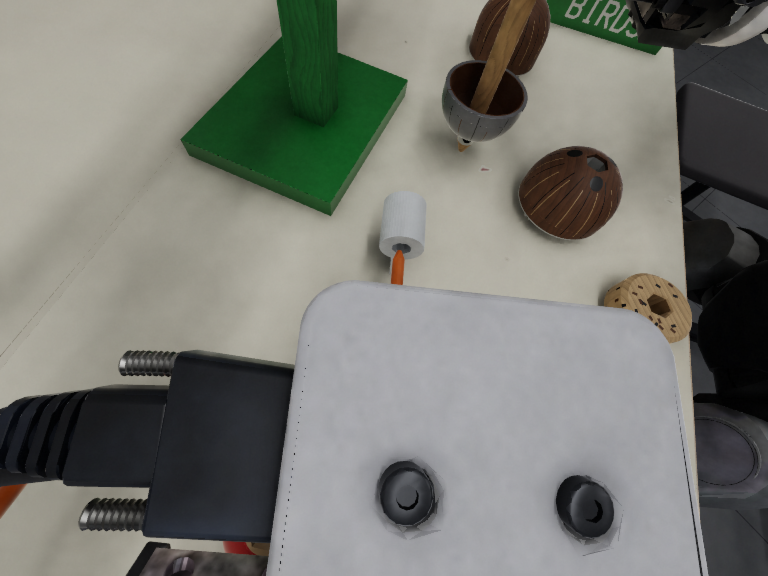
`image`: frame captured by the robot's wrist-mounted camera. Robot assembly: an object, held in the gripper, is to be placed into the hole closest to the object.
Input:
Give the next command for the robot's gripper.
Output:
Shift the object 10.5 mm away from the viewer. Then push it straight in.
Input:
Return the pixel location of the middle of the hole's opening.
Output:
[401, 248]
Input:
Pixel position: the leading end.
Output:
[399, 251]
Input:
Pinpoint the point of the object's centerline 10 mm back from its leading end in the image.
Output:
[398, 266]
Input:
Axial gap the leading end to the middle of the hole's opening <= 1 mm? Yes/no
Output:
no
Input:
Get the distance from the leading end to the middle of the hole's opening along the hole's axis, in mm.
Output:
8.0
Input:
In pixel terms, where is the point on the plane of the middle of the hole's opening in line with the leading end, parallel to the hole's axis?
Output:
[400, 239]
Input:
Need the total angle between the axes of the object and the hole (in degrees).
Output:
0
